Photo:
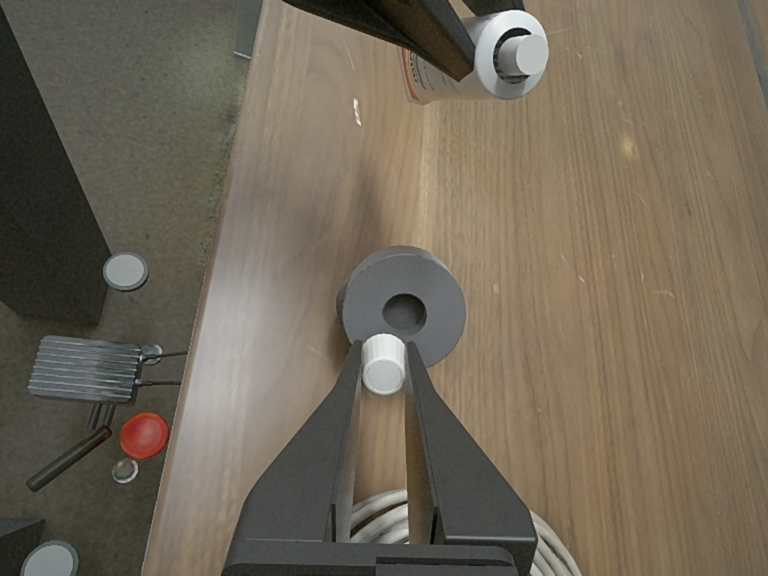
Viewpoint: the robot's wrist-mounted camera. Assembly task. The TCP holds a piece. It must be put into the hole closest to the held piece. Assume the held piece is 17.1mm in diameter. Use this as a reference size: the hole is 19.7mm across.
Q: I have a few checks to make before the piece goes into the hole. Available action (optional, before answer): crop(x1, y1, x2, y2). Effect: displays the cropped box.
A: crop(280, 260, 440, 420)
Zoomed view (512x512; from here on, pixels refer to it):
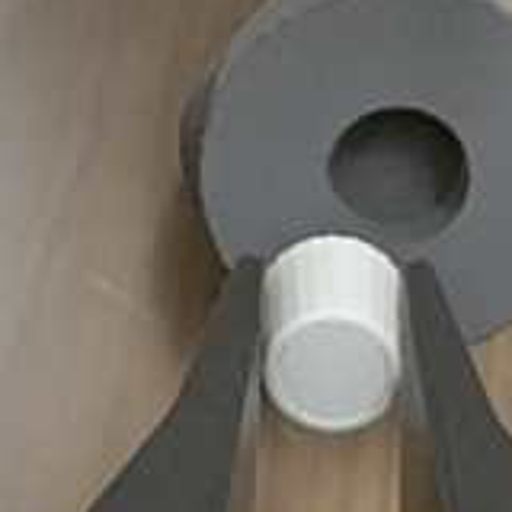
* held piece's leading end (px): (332, 302)
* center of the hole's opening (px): (397, 177)
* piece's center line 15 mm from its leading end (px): (332, 365)
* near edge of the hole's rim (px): (389, 107)
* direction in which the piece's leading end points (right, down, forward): [0.00, -0.31, 0.95]
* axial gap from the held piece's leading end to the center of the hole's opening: 35 mm
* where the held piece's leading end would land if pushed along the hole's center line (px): (328, 209)
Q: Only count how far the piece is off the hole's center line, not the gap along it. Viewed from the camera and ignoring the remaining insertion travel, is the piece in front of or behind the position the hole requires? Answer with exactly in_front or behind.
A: behind
